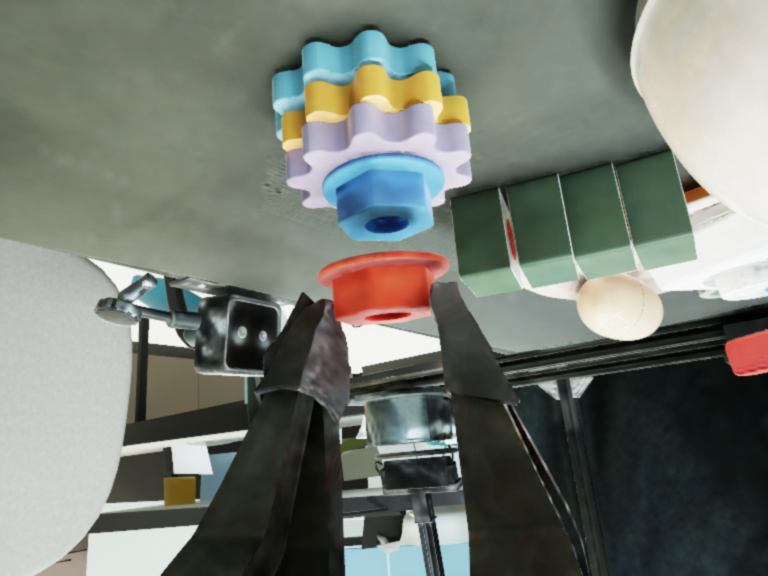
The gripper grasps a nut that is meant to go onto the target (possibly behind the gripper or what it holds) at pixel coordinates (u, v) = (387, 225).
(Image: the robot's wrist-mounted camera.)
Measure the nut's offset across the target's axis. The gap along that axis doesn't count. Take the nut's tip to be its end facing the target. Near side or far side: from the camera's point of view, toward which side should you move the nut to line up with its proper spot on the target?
Far side

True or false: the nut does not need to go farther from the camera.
False

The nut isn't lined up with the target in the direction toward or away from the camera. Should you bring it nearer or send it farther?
Farther

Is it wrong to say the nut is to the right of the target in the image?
Yes

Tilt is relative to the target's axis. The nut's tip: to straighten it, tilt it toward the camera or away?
Away, by 5°.
